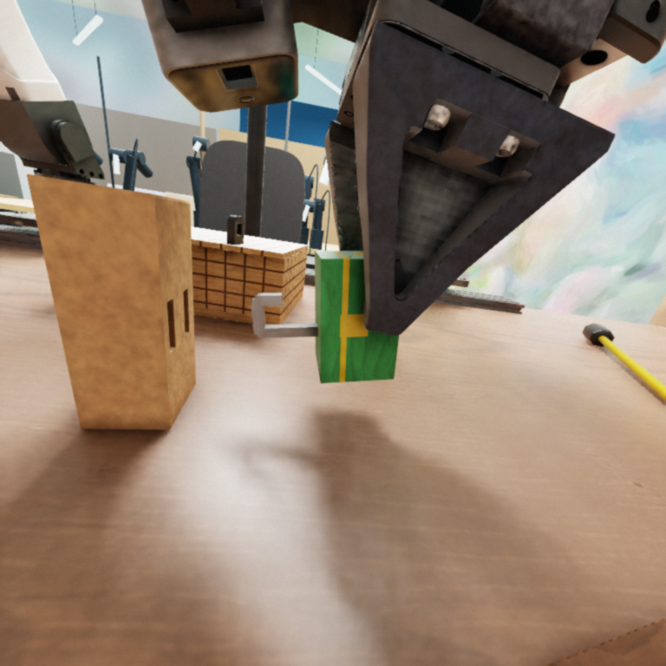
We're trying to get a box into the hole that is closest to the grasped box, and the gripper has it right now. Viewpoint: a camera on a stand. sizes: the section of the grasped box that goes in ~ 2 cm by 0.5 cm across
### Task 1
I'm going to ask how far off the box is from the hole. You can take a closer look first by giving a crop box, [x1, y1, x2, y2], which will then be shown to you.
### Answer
[70, 150, 390, 470]
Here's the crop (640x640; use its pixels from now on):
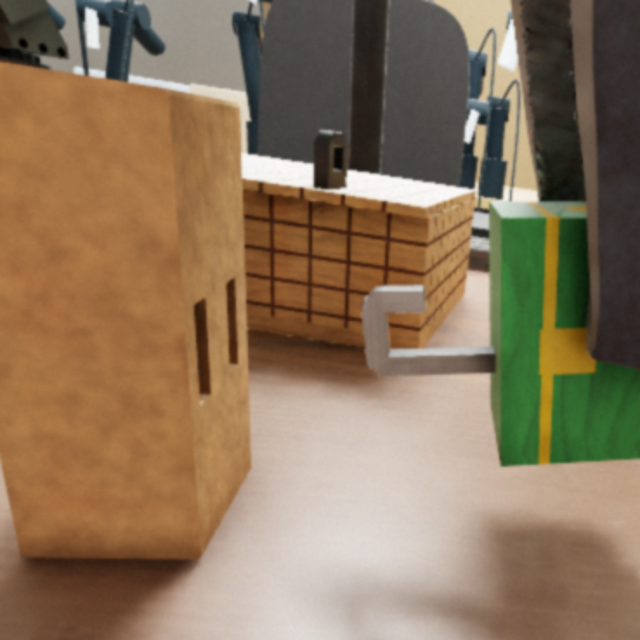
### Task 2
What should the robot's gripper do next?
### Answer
Swing the box's back end 7 deg down in the image and 4 deg farther from the camera, pivoting on its leading end. Shift the box 1.0 mm down in the image and 6.0 mm farther from the camera. Then slide it straight in.
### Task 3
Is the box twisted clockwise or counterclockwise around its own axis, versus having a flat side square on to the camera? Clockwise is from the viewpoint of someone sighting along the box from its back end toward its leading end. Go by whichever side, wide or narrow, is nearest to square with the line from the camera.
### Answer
counterclockwise
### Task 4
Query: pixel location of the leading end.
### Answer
x=365, y=332
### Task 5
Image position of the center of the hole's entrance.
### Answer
x=232, y=325
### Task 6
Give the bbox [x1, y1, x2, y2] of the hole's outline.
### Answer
[226, 277, 238, 372]
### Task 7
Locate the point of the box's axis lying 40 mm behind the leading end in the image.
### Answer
x=541, y=328
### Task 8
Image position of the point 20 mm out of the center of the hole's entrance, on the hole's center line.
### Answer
x=325, y=333
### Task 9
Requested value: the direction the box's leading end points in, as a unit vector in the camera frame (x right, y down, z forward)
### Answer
[-0.99, 0.03, -0.13]
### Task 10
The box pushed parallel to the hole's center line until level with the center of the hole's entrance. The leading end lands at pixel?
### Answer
x=223, y=319
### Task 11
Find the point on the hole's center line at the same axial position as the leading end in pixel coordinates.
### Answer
x=367, y=337
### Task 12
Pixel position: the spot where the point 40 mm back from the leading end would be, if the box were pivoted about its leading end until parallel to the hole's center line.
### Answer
x=539, y=347
